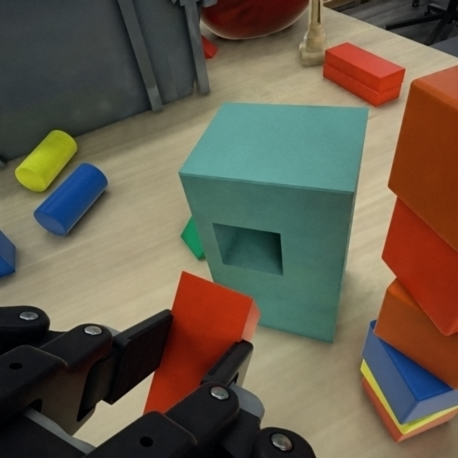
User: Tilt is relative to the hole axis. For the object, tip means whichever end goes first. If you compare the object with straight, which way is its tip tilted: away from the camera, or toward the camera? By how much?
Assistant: Toward the camera, 19 degrees
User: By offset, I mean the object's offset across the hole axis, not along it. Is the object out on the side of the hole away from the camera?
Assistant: No
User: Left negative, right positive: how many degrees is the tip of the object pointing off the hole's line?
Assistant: 2°
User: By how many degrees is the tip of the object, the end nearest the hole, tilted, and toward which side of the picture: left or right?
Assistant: 2° to the right
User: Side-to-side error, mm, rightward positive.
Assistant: -3.1 mm
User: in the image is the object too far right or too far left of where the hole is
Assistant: too far left
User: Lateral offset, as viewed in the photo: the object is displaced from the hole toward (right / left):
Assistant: Left
